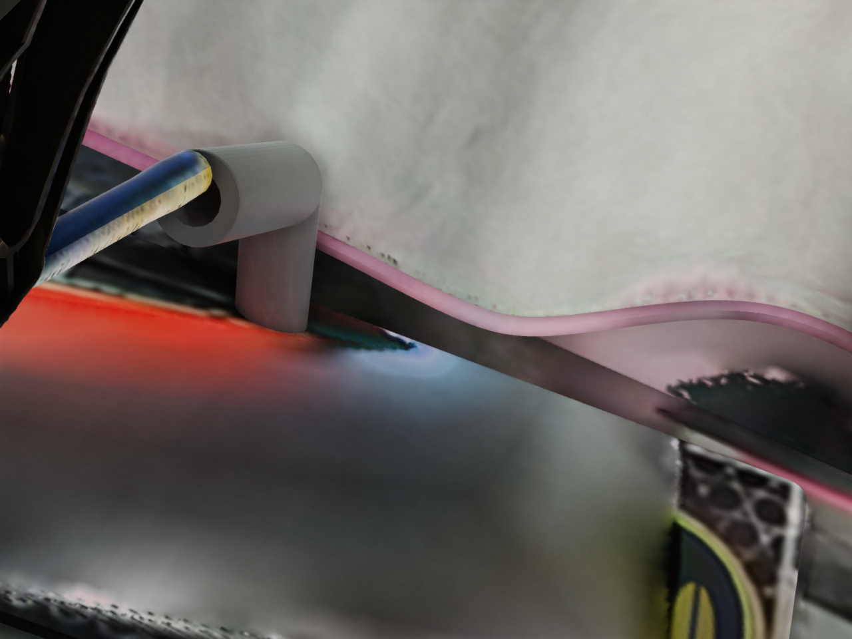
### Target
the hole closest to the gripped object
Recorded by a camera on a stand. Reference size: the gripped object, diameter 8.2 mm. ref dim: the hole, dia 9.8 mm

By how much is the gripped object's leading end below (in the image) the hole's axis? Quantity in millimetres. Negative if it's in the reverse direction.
-4.5
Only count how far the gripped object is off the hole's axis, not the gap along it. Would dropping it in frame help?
Yes
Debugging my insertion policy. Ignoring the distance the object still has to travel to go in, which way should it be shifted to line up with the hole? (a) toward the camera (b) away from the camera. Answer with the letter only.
b
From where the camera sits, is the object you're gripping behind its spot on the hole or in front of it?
In front
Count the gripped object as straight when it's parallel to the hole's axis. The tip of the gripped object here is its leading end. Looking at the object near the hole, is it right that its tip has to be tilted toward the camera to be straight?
No
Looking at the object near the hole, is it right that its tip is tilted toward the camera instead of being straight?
Yes
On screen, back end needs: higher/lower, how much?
Higher, 11°
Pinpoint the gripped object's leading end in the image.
[191, 172]
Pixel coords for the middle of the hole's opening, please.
[194, 198]
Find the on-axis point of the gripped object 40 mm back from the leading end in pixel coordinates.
[68, 239]
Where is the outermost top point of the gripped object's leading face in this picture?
[185, 149]
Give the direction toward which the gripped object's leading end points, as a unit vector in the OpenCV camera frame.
[0.30, -0.34, 0.89]
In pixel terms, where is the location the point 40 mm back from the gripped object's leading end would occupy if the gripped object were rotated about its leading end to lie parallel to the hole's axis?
[69, 188]
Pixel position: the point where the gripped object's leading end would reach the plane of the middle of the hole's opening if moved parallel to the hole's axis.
[195, 172]
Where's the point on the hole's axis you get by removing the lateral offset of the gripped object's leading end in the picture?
[190, 199]
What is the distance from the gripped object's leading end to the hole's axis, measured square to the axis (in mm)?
4.6 mm
